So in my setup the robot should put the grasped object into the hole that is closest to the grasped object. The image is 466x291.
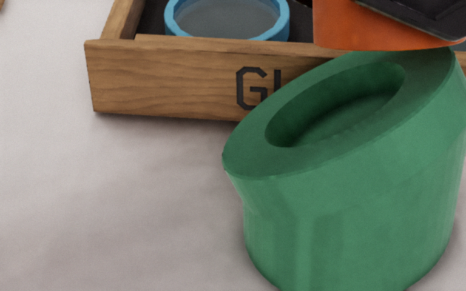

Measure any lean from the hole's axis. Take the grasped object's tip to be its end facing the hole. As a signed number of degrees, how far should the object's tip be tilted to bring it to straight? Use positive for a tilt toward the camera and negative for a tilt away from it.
-10°
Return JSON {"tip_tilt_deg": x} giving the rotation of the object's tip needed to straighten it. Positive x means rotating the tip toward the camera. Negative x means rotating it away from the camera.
{"tip_tilt_deg": -10}
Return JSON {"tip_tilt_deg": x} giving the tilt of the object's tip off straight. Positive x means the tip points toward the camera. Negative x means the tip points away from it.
{"tip_tilt_deg": 10}
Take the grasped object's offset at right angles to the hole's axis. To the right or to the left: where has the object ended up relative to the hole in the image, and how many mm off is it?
To the right, 18.6 mm
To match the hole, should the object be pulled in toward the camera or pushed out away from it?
Pushed out
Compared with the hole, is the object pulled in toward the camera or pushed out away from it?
Pulled in
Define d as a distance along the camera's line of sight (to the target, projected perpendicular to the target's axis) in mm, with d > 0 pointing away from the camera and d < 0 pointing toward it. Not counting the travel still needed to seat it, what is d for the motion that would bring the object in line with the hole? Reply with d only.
1.2
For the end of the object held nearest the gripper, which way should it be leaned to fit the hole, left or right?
left
